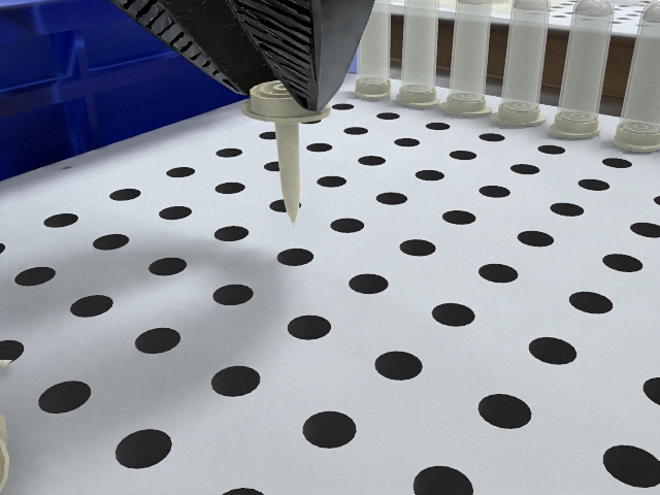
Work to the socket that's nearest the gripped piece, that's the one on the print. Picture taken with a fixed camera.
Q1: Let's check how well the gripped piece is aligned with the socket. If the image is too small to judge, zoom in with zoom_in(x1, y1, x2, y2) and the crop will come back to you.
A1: zoom_in(210, 120, 400, 310)
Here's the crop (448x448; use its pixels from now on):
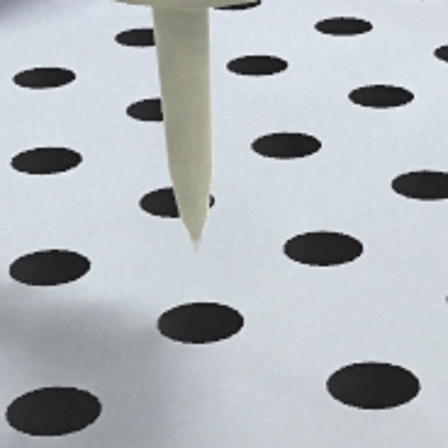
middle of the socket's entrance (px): (200, 322)
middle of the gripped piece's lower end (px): (197, 254)
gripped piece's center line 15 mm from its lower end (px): (188, 133)
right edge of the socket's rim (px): (244, 320)
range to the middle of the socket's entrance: 19.5 cm
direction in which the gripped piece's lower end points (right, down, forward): [0.04, 0.88, 0.48]
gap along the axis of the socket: 9.0 mm
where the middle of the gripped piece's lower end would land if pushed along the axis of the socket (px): (199, 323)
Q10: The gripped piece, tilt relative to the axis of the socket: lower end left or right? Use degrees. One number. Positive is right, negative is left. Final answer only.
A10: 1
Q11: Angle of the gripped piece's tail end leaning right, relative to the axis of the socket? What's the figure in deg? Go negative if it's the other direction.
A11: -1
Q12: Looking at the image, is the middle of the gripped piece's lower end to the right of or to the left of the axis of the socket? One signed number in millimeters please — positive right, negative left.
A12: -0.1
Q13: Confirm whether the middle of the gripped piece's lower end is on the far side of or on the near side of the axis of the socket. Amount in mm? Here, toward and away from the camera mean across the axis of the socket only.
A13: 0.2 mm to the near side
